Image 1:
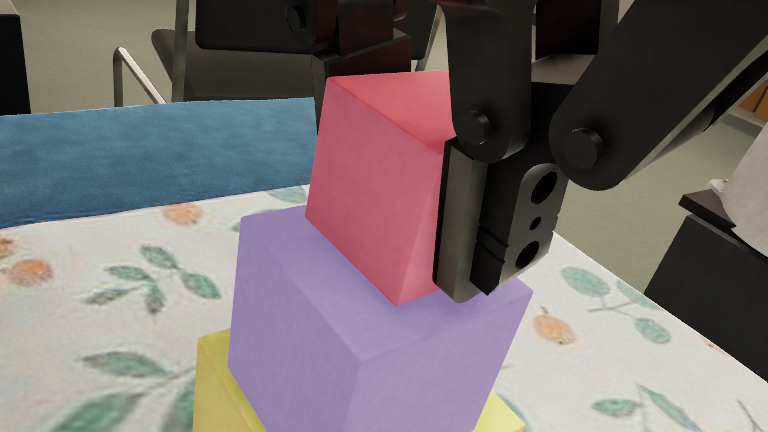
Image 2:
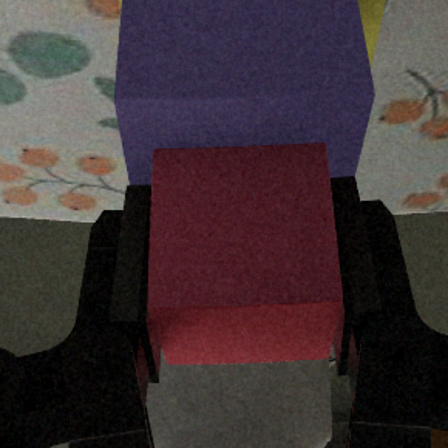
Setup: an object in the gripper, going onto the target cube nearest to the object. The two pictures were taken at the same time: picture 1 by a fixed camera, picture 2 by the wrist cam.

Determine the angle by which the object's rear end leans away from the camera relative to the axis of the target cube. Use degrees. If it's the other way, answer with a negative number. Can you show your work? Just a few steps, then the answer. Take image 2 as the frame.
If it were straight, the object would be seen about 60° from end-on
It's seen about 60° from end-on
Its rear end leans 60 - 60 = 0°
Answer: 0

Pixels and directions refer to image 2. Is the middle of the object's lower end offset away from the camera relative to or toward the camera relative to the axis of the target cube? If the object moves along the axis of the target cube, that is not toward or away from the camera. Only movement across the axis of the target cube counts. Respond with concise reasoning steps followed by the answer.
Image 2: leading end at [241, 188], target cube at [243, 167]
Image 1: leading end at [405, 241], target cube at [386, 253]
Let g be the gap along the axis, d the offset away from image 2's camera, and s the offset to the right in image 2
s ≈ -0.7 mm
In image 2 it looks 4.5 mm out along the axis: 0.86 g + 0.52 d = 4.5
In image 1 it looks 3.5 mm across the axis (right is positive): 0.68 d - 0.74 s = 3.5
Solving: g = 2.6 mm, d = 4.4 mm
Answer: away

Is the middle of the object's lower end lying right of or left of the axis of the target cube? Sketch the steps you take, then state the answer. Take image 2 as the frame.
Leading end at [241, 188], target cube at [243, 167]
Gap along the axis ≈ 2.6 mm
Pushed straight on, it lands at [240, 177]
Its miss has a component of 3.0 px left
Scale that way ≈ 4.65 px/mm
Offset = 3.0 / 4.65 = 0.6 mm
Answer: left

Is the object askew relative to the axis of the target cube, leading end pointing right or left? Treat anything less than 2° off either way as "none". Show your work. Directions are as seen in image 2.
Leading end at [241, 188]
30 mm back along its center line: [245, 316]
If it were straight, that would be at [247, 316]
The difference has a component of 1.1 px left
At about 5.11 px/mm, that's 1.1 / 5.11 = 0.2 mm
Its rear end leans asin(0.2 / 30) = 0° that way
Answer: none

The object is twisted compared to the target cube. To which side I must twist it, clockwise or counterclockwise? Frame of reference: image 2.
Clockwise

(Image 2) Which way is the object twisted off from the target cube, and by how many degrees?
Counterclockwise, 2°
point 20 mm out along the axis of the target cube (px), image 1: [405, 178]
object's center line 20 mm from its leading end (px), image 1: [425, 166]
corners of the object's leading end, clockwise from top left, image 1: [303, 217], [412, 192], [506, 265], [395, 308]
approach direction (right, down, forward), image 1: [-0.20, 0.84, 0.51]
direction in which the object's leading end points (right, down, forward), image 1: [-0.20, 0.83, 0.52]
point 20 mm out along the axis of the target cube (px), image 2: [247, 251]
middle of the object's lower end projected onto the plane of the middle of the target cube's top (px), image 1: [402, 250]
